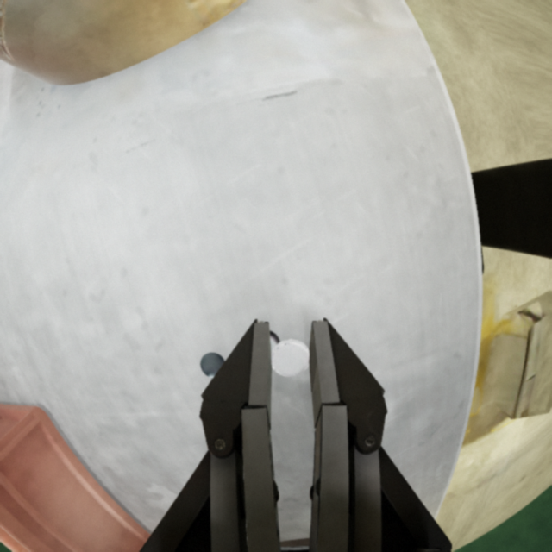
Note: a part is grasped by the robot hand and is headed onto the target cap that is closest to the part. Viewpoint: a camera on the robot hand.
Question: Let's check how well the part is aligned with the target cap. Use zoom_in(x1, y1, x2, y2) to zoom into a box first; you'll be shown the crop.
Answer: zoom_in(230, 270, 390, 430)
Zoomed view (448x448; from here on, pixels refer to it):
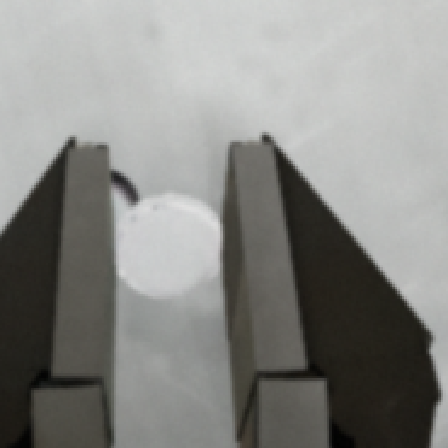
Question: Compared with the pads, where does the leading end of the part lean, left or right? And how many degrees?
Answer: Hard to tell from this view: somewhere between 24° left and 11° right. I'd look again from closer, or from another side.
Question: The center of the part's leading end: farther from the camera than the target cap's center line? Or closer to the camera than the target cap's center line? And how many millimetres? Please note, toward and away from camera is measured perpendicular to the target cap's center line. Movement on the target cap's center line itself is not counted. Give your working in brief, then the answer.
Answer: Leading end at (168, 244), target cap at (93, 214)
Gap along the axis ≈ 24.3 mm
Pushed straight on, it lands at (160, 187)
Its miss has a component of 24.8 px closer to the camera
Scale that way ≈ 4.48 px/mm
Offset = 24.8 / 4.48 = 5.5 mm
=> 5.5 mm closer
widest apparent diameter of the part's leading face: 114 px
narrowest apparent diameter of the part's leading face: 98 px
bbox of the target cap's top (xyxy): [45, 170, 141, 255]
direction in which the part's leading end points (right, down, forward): [-0.03, -0.19, 0.98]
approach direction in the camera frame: [-0.02, -0.19, 0.98]
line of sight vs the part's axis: 29°
